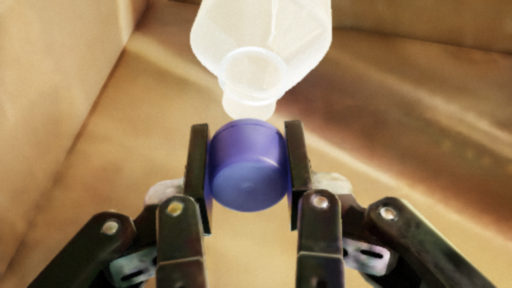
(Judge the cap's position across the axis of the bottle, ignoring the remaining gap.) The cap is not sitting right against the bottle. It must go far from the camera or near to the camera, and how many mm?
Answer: Far from the camera, by 2.2 mm.
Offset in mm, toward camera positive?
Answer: 2.2 mm
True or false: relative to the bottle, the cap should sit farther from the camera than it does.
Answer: True
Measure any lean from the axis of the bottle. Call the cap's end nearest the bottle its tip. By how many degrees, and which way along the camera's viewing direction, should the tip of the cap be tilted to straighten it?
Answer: 7° toward the camera
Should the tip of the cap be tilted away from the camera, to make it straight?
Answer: No
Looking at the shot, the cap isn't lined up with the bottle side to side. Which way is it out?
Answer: Right
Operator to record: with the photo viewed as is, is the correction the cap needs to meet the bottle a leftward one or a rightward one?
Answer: Leftward
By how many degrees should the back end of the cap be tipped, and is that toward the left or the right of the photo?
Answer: 6°, toward the left.
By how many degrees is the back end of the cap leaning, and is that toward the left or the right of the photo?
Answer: 6°, toward the right.
